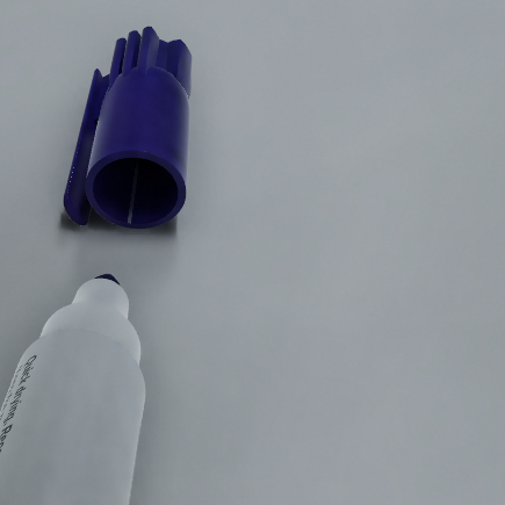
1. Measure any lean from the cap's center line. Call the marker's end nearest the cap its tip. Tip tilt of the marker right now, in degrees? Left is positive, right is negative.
-3°
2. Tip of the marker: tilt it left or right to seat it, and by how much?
Left by 3°
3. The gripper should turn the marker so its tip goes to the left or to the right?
So the tip goes to the left.
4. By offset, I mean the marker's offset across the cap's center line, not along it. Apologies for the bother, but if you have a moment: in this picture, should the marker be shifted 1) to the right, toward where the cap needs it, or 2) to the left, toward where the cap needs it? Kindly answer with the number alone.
1
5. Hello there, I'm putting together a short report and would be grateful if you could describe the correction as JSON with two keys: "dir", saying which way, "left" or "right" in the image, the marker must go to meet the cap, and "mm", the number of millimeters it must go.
{"dir": "right", "mm": 2}
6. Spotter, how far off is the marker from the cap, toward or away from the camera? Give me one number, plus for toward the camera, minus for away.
-1 mm
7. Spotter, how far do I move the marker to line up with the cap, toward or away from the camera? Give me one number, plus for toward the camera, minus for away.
+1 mm
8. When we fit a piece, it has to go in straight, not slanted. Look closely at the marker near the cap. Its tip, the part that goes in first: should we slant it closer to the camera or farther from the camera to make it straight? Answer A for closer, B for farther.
A
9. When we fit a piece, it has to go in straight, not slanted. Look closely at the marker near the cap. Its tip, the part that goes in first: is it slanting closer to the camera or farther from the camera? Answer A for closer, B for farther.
B
